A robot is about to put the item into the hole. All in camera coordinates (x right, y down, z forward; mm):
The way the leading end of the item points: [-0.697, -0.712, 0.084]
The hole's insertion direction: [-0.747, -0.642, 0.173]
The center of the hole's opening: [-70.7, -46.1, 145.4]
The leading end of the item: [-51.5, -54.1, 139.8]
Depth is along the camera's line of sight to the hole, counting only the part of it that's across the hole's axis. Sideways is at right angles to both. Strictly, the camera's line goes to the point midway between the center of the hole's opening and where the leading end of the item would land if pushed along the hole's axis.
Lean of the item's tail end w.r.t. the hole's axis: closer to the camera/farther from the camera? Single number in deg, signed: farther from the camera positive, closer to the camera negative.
5

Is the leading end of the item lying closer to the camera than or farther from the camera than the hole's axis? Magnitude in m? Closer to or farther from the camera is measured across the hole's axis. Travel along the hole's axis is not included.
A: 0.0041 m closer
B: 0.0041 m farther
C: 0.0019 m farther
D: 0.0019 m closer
A

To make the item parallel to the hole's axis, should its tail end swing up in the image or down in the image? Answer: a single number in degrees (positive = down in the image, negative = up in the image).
-5

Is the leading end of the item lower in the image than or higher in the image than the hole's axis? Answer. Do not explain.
higher
